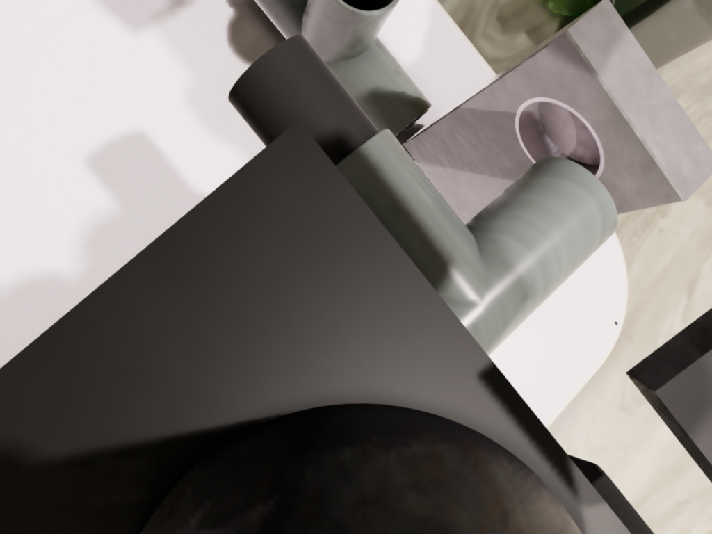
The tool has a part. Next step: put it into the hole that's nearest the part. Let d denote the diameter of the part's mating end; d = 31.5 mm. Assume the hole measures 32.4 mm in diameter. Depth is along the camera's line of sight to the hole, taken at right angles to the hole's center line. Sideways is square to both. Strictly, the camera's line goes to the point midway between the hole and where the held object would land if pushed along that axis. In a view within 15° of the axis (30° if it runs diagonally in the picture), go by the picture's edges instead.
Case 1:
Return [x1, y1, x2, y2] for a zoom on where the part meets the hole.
[332, 10, 712, 390]
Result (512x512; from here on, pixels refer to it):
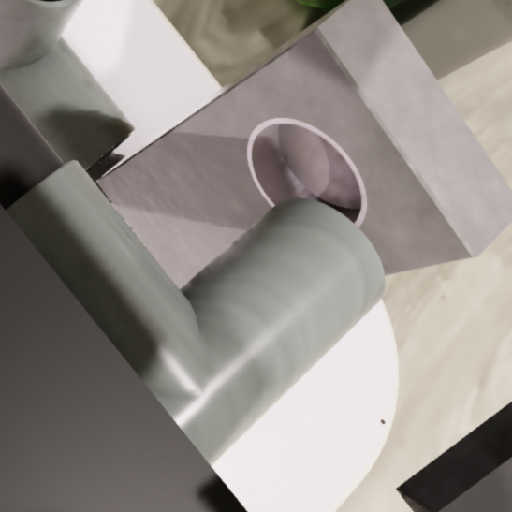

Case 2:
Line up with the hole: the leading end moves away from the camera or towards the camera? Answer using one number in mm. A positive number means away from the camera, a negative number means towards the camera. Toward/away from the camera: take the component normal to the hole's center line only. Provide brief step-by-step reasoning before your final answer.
Leading end at (324, 254), hole at (303, 179)
Gap along the axis ≈ 19.0 mm
Pushed straight in, it lands at (376, 204)
Its miss has a component of 32.5 px towards the camera
Scale that way ≈ 2.71 px/mm
Offset = 32.5 / 2.71 = 12.0 mm
=> 12.0

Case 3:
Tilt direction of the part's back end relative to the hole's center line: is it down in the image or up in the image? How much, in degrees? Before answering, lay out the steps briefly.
Leading end at (324, 254)
50 mm back along its center line: (172, 395)
If it were straight, that would be at (175, 398)
The difference has a component of 3.6 px up in the image
At about 4.81 px/mm, that's 3.6 / 4.81 = 0.7 mm
Its back end leans asin(0.7 / 50) = 1° that way, so its leading end points down in the image
=> up, 1°

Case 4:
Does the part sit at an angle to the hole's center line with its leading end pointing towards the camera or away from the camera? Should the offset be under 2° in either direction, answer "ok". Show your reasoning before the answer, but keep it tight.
If it were straight, the part would be seen about 56° from end-on
It's seen about 56° from end-on
Its back end leans 56 - 56 = 0°
=> ok
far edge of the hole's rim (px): (277, 207)
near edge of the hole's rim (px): (334, 147)
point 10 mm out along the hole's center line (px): (278, 203)
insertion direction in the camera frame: [0.72, -0.64, 0.27]
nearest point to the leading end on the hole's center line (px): (254, 225)
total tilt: 1°
